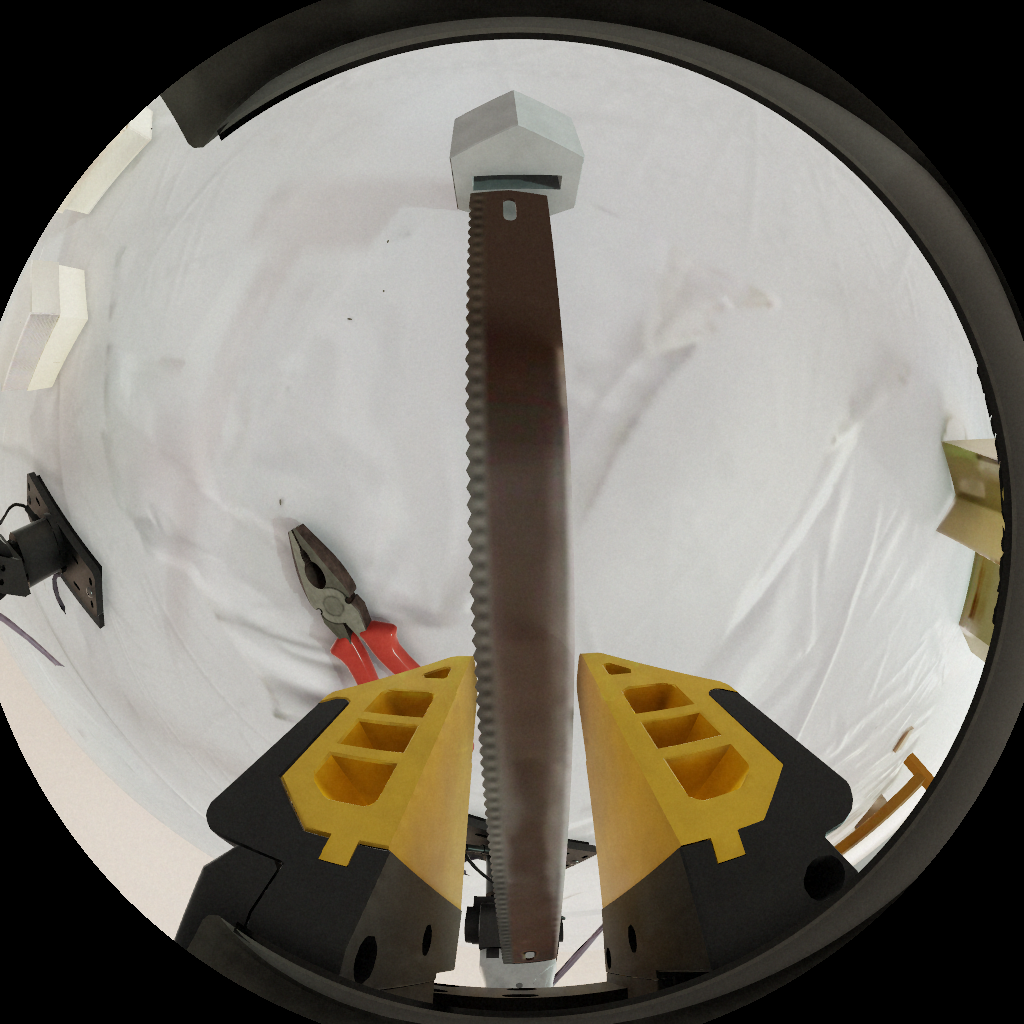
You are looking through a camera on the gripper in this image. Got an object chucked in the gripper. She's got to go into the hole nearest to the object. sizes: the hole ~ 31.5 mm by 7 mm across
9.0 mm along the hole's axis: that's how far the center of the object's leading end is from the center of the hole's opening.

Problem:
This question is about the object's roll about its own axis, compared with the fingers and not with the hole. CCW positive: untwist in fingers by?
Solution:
+5°
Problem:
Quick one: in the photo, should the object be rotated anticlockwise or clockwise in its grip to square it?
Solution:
It should be rotated anticlockwise in its grip.
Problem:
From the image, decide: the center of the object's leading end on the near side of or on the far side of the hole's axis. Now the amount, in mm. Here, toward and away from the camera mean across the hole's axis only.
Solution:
near side, 2.2 mm
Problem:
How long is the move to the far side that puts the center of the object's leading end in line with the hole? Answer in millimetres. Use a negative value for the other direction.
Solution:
+2.2
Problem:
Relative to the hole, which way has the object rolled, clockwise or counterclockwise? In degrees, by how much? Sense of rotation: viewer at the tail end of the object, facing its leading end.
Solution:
clockwise, 4 degrees
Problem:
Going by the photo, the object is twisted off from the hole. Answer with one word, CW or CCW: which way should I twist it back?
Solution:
CCW
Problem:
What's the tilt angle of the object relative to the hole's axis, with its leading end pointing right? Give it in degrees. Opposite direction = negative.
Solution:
+1
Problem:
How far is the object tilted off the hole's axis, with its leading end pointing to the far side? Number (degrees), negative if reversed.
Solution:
-3
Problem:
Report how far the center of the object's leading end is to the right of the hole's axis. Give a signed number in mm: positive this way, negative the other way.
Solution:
-3.1
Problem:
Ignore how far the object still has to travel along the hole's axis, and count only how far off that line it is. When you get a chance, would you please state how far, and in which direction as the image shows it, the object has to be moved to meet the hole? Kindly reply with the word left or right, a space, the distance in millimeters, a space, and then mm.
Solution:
right 3.1 mm
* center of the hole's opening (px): (517, 181)
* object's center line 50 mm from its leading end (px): (513, 303)
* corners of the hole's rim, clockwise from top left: (471, 176), (562, 175), (560, 189), (473, 190)
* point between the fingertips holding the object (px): (525, 669)
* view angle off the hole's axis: 35 degrees
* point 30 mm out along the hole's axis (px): (521, 232)
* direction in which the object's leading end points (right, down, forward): [-0.03, -1.00, 0.03]
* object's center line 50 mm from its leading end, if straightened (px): (515, 297)
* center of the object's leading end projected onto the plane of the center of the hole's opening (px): (507, 177)
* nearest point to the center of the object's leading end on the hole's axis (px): (518, 195)
